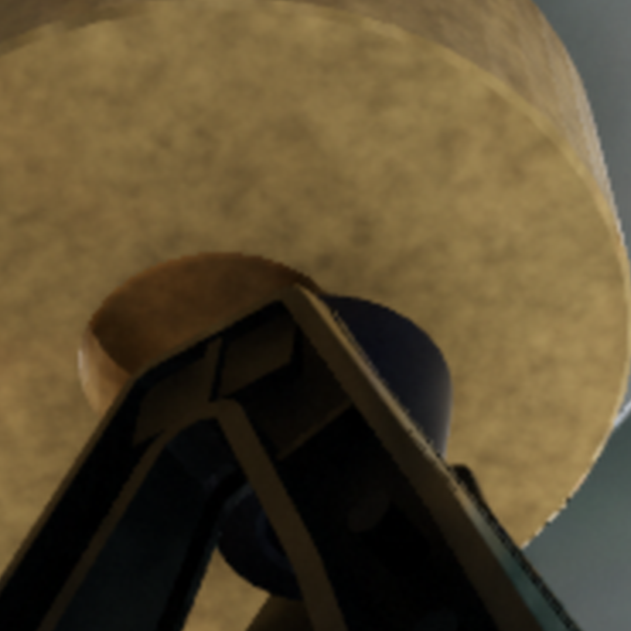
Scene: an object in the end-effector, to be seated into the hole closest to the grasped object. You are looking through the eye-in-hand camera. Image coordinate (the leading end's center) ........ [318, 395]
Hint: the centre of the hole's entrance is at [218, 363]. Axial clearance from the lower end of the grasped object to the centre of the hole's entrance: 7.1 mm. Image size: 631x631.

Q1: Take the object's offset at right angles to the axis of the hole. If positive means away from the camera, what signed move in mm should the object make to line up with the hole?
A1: +2.7 mm
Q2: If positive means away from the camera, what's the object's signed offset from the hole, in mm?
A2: -2.7 mm
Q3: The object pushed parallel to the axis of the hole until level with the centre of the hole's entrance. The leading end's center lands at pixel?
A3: [314, 329]
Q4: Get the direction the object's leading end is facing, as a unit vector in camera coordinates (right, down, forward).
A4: [-0.08, -0.52, 0.85]
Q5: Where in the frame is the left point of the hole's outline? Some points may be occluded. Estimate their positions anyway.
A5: [79, 369]
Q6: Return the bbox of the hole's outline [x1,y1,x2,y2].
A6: [79, 252, 354, 467]
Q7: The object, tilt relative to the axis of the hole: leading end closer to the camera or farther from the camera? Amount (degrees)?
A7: Closer, 1°
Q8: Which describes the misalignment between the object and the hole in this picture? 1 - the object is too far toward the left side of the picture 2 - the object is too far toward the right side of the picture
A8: 2
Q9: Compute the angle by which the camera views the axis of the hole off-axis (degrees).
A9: 40°
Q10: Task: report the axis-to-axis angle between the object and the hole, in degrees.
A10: 1°
